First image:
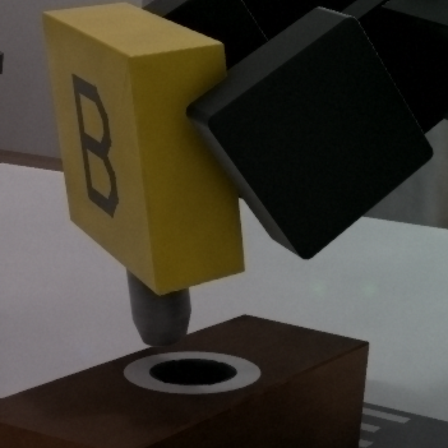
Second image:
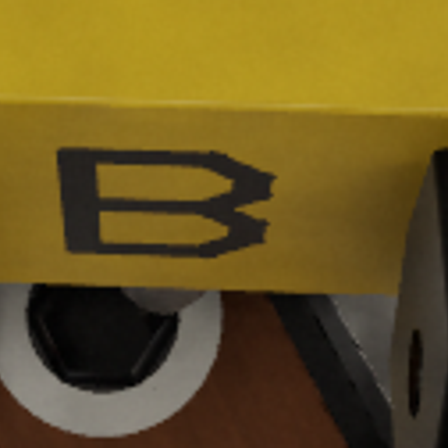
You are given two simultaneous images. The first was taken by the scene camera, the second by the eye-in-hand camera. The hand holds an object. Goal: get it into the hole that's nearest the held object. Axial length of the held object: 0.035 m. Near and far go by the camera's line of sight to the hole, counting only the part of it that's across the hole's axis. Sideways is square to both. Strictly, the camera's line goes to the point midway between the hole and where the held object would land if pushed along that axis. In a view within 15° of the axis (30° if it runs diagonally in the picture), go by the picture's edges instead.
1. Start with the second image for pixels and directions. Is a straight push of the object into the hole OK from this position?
No. Swing the object's rear end 3° right and 13° toward the bottom of the picture, pivoting on its bottom. Move the object 3.4 mm left and 2.0 mm toward the bottom of the picture. Then guide it straight in.
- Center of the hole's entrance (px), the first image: (193, 371)
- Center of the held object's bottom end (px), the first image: (165, 338)
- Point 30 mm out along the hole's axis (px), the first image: (218, 99)
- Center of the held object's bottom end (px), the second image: (164, 277)
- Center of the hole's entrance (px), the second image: (103, 316)
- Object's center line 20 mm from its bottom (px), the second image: (167, 142)
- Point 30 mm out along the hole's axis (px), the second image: (130, 251)
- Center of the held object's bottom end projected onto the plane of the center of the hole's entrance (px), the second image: (160, 283)
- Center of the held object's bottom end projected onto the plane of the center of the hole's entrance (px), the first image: (162, 364)
